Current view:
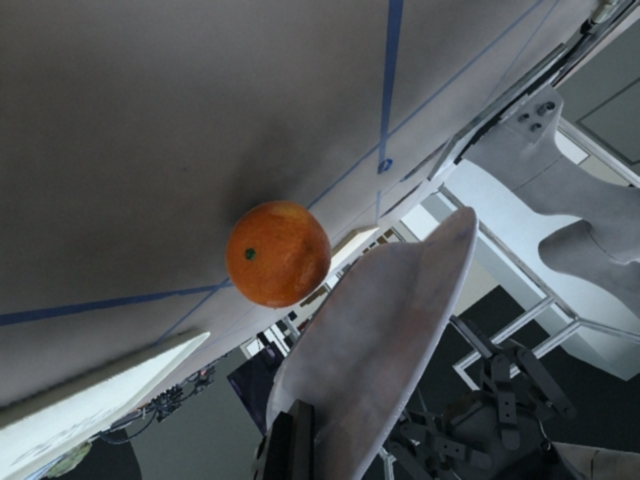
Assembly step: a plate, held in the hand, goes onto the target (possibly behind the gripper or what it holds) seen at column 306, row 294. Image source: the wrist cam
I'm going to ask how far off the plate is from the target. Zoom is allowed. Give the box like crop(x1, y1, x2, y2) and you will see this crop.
crop(170, 170, 410, 410)
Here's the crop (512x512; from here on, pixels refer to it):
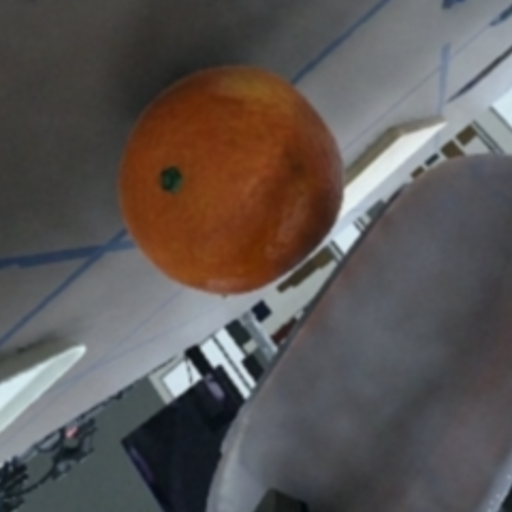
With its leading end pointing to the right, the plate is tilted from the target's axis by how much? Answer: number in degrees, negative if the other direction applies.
-15.3
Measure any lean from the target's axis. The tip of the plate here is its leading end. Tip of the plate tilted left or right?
Left
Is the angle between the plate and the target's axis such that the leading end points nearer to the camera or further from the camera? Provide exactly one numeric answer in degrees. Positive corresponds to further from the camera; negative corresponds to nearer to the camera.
5.8
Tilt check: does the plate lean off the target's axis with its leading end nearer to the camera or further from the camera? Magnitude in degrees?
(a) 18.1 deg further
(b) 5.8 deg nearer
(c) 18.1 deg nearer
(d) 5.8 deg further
d
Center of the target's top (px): [291, 266]
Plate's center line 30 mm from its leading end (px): [398, 365]
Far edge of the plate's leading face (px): [330, 313]
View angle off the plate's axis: 86.0 deg
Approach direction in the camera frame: [-0.63, -0.75, 0.21]
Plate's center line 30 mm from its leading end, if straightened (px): [380, 384]
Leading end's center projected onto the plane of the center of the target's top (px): [290, 266]
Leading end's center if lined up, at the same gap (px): [323, 308]
